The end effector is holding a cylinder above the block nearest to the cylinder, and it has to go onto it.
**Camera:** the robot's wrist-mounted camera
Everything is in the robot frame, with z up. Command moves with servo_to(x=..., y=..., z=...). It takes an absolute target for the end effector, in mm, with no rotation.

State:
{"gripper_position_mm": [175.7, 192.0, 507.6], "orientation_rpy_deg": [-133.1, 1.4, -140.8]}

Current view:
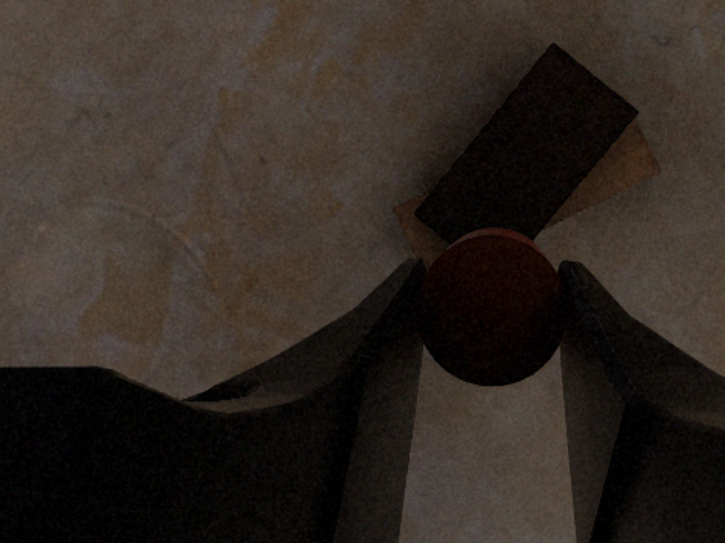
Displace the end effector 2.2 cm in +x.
servo_to(x=197.7, y=192.0, z=507.6)
